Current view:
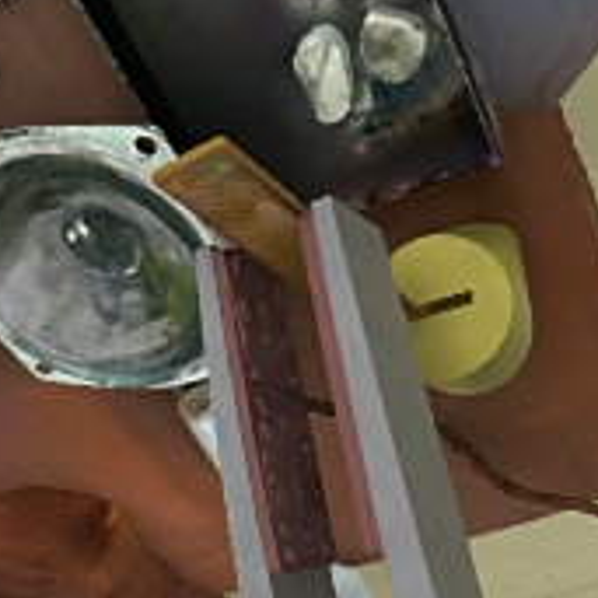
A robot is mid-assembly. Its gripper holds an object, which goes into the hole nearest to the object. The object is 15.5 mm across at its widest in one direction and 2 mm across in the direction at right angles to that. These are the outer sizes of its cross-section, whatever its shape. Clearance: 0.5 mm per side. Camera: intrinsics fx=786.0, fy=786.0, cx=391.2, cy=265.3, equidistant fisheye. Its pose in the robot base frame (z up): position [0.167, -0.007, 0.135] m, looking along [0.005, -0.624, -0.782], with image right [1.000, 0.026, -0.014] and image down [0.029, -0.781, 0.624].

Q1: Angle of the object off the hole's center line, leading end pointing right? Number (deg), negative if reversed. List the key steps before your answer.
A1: Leading end at [393, 326]
50 mm back along its center line: [267, 227]
If it were straight, that would be at [294, 272]
The difference has a component of 31.8 px left
At about 5.48 px/mm, that's 31.8 / 5.48 = 5.8 mm
Its back end leans asin(5.8 / 50) = 7° that way, so its leading end points right
Final answer: 7

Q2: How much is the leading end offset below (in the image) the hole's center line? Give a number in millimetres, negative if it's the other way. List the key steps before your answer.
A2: Leading end at [393, 326], hole at [437, 307]
Gap along the axis ≈ 3.5 mm
Pushed straight in, it lands at [398, 329]
Its miss has a component of 19.9 px toward the bottom of the picture
Scale that way ≈ 4.44 px/mm
Offset = 19.9 / 4.44 = 4.5 mm
Final answer: 4.5

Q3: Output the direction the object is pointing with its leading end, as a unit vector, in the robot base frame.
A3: [0.44, -0.81, -0.40]

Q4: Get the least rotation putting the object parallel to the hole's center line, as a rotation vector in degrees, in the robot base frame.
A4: [9, 7, -4]

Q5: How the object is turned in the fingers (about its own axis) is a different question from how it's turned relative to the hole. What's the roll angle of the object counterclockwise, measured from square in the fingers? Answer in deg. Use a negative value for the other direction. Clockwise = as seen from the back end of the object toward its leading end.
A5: 1

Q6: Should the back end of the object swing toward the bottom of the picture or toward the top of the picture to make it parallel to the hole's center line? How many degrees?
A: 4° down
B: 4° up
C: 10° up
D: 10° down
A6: D

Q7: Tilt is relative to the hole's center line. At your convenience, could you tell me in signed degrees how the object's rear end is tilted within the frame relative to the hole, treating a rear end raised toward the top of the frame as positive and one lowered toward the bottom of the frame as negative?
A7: +10°

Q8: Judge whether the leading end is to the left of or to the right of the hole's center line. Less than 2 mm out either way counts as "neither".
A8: Left

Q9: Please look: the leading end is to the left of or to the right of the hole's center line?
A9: Left

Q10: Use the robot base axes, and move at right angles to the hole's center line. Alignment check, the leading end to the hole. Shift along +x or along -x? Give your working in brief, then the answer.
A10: Move right ≈ 9.1 mm, along [0.94, 0.28, 0.18]
Move toward the bottom of the picture ≈ -4.5 mm, along [0.03, -0.59, 0.80]
x: 9.1 × 0.94 + -4.5 × 0.03 = 8.4 mm
Final answer: +x
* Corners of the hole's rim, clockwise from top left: [401, 311], [471, 289], [474, 302], [404, 324]
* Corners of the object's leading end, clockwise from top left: [361, 333], [424, 311], [425, 320], [363, 341]
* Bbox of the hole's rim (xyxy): [401, 289, 474, 324]
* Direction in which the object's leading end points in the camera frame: [0.42, 0.39, 0.82]
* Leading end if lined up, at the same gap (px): [433, 303]
